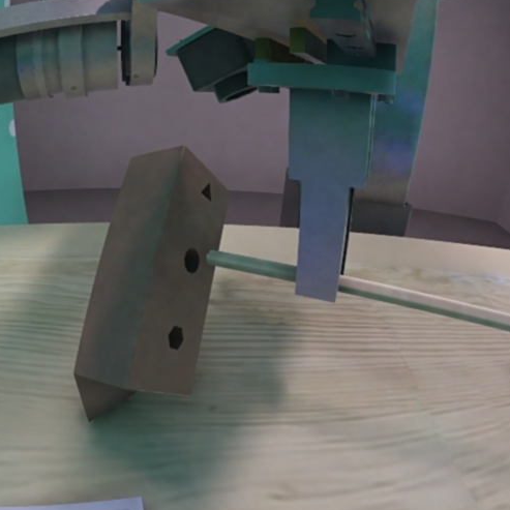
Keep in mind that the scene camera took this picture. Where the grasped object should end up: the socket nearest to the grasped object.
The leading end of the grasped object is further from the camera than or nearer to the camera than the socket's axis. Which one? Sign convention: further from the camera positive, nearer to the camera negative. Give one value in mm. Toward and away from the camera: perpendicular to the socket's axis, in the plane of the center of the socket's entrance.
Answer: 1

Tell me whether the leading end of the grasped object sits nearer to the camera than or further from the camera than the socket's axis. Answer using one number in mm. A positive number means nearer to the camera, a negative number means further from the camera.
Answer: -1

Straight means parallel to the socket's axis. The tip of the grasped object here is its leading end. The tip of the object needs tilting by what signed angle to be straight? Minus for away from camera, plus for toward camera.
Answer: -8°

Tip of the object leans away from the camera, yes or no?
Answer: No

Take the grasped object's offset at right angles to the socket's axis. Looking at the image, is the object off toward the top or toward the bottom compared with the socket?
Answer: It's off toward the top of the image.

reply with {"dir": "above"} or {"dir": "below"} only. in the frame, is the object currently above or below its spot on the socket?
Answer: {"dir": "above"}

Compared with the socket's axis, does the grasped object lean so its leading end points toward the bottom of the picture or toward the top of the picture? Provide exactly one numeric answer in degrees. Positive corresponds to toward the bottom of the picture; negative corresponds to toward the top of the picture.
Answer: -10

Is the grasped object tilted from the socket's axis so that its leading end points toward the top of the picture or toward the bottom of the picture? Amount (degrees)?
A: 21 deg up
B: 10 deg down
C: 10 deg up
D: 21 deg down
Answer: C
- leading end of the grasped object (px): (208, 257)
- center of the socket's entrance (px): (192, 260)
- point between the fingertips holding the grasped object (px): (320, 284)
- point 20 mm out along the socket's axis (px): (232, 260)

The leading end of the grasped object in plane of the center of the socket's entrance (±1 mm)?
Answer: no
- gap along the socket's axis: 8 mm
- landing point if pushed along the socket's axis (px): (193, 257)
